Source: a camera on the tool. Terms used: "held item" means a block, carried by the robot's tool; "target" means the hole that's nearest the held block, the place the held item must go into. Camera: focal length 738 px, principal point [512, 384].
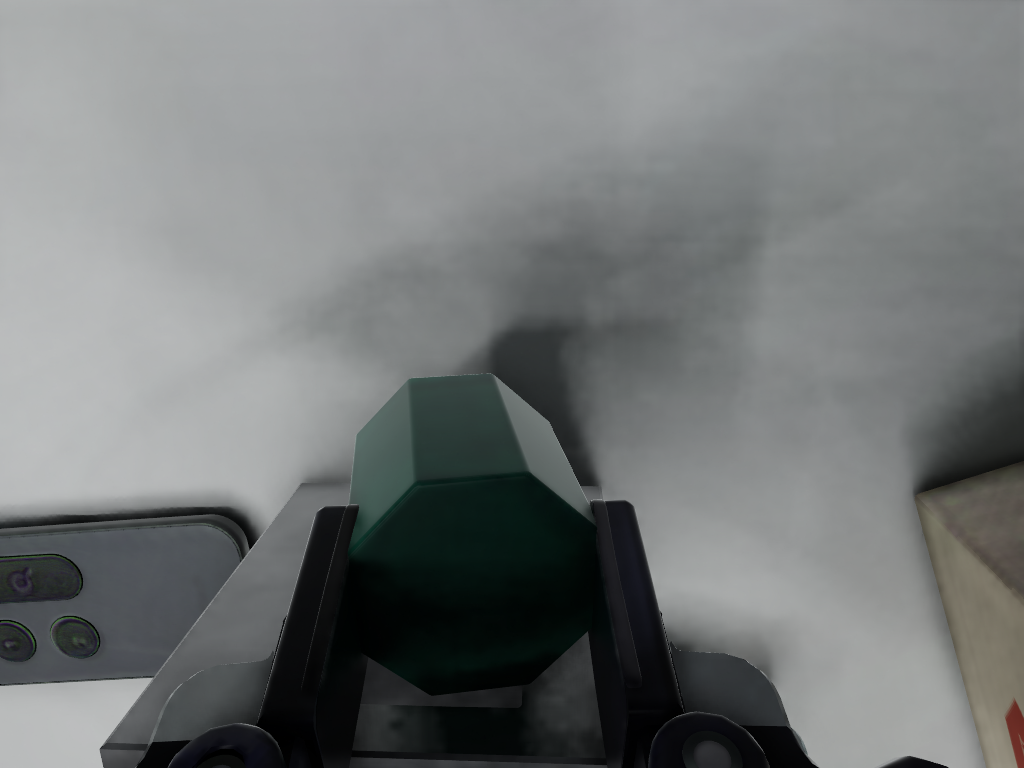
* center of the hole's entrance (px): [419, 622]
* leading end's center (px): [469, 607]
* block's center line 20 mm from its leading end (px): [465, 511]
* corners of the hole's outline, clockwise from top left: [344, 560], [529, 563], [521, 708], [273, 701]
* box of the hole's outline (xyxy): [273, 560, 529, 708]
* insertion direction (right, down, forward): [0.01, 0.95, 0.30]
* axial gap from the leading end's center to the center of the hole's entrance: 0.26 cm
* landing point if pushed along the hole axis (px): [470, 620]

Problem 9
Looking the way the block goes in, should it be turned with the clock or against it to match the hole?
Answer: With it

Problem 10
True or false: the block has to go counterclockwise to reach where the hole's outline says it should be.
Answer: False.

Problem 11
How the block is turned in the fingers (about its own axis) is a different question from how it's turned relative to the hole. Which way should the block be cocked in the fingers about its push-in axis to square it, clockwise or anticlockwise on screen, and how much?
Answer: clockwise, 6°

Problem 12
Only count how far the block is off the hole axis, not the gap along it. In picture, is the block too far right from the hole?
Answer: Yes

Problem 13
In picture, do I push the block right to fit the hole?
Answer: No

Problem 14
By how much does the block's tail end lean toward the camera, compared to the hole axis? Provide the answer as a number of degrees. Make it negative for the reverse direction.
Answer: 5

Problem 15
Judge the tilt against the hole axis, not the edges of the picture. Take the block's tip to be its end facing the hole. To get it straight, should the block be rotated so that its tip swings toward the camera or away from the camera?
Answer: Toward the camera

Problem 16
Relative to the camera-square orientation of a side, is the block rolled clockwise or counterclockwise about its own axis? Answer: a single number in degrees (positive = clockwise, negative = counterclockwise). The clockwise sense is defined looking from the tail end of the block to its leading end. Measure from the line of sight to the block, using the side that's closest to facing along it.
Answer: -3

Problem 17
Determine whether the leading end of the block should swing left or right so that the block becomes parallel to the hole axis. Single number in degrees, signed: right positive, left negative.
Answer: -1

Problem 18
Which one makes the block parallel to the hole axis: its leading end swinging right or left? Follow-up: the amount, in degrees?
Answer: left, 1°
